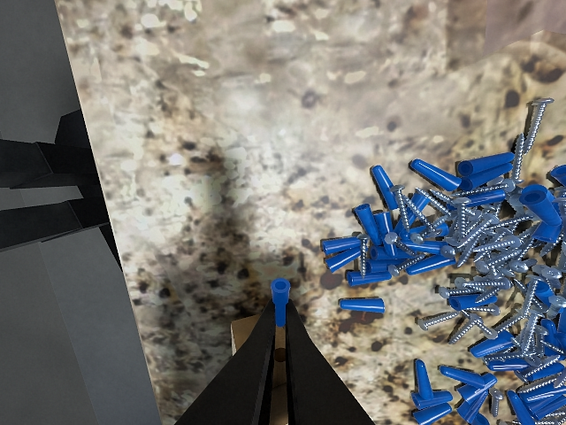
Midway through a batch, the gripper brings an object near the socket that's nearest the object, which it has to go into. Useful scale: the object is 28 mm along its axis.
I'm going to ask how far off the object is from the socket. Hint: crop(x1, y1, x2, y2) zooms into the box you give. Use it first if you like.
crop(220, 270, 340, 390)
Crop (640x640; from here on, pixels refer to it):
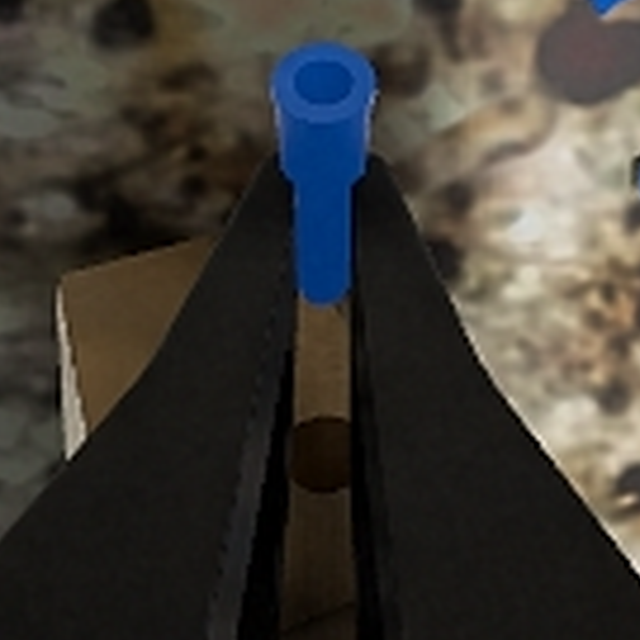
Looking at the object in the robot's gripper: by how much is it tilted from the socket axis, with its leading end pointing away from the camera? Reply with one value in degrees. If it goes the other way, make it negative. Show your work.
Leading end at (323, 287)
20 mm back along its center line: (323, 145)
If it were straight, that would be at (323, 107)
The difference has a component of 31.4 px closer to the camera
At about 6.37 px/mm, that's 31.4 / 6.37 = 4.9 mm
Its rear end leans asin(4.9 / 20) = 14° that way, so its leading end points farther from the camera
Answer: 14
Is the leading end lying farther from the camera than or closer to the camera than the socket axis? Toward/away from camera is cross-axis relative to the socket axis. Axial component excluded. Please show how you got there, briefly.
Leading end at (323, 287), socket at (325, 452)
Gap along the axis ≈ 16.7 mm
Pushed straight in, it lands at (322, 426)
Its miss has a component of 26.0 px farther from the camera
Scale that way ≈ 8.79 px/mm
Offset = 26.0 / 8.79 = 3.0 mm
Answer: Farther
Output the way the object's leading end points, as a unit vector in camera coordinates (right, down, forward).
[-0.01, 0.90, 0.43]
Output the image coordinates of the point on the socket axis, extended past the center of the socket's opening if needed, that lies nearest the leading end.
(325, 309)
